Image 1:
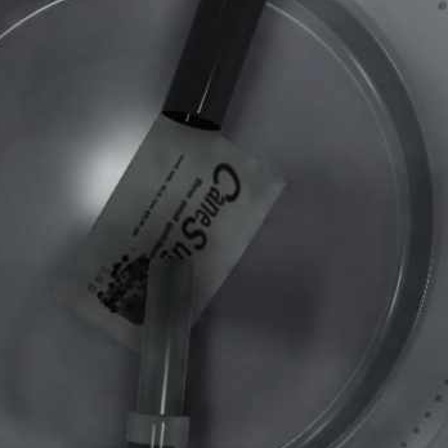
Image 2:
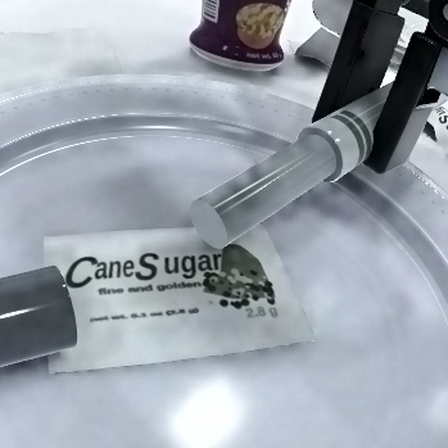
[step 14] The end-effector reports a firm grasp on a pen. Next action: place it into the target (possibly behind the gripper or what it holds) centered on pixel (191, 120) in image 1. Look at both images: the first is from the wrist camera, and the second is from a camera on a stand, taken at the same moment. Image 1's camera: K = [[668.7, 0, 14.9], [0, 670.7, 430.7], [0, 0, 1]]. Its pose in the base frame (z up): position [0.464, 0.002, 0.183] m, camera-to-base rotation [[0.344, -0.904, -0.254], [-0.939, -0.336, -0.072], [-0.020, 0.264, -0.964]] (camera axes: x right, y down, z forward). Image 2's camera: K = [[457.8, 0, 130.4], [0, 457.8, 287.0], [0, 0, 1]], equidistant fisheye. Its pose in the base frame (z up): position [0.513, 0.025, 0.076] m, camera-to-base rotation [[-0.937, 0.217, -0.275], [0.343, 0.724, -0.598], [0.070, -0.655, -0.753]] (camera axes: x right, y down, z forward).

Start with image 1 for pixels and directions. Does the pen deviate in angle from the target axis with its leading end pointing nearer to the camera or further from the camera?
further
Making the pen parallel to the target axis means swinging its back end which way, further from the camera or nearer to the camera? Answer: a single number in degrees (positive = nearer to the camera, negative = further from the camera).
-10
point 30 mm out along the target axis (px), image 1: (146, 249)
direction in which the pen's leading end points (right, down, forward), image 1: [0.07, -0.99, -0.09]
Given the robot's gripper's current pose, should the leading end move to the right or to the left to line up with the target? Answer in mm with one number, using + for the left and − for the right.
7.0
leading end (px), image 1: (172, 262)
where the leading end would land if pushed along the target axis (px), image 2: (52, 257)
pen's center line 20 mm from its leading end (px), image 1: (164, 347)
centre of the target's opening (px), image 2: (63, 306)
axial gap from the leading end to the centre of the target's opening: 30.9 mm
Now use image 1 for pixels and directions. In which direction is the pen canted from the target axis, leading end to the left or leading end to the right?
left
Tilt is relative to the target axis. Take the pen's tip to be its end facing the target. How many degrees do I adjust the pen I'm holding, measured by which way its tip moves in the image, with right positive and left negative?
15°
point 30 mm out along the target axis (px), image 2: (211, 268)
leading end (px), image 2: (207, 224)
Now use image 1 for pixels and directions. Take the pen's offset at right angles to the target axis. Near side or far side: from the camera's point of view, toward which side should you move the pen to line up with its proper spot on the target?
Far side
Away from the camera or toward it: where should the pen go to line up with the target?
Away from it
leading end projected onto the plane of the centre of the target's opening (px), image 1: (222, 125)
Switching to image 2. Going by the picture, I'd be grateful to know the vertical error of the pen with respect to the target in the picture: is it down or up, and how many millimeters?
Up, 8.6 mm
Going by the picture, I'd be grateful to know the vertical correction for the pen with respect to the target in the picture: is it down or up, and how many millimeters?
Down, 8.6 mm
